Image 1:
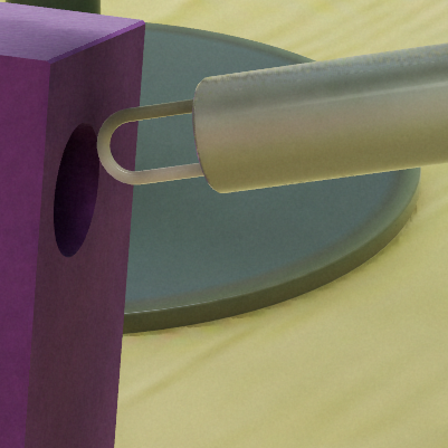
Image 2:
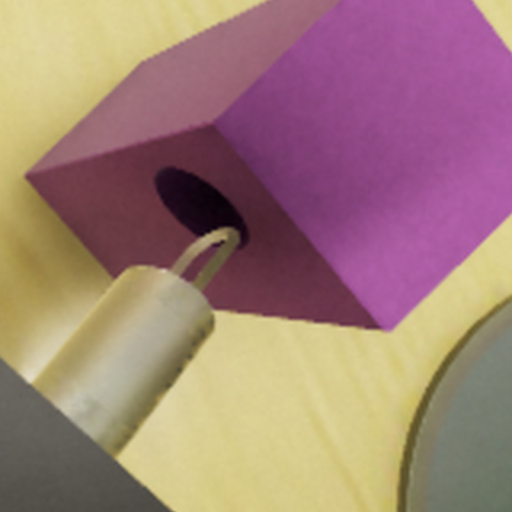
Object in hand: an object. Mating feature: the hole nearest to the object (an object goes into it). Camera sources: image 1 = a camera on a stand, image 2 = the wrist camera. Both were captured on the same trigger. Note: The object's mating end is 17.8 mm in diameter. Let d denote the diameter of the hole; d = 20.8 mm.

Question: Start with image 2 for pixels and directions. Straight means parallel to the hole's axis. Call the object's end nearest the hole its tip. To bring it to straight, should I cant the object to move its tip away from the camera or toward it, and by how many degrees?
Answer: Tip toward the camera, 14°
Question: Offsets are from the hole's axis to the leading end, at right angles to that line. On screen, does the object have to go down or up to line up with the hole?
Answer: Up
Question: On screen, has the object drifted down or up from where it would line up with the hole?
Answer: Down
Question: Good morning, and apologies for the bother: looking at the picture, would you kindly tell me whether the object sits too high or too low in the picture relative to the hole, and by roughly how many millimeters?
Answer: Too low, by 5.7 mm
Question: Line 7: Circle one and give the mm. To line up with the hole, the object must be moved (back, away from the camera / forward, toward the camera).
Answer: Back, away from the camera, 3.8 mm
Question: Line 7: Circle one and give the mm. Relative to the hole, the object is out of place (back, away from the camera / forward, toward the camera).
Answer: Forward, toward the camera, 3.8 mm
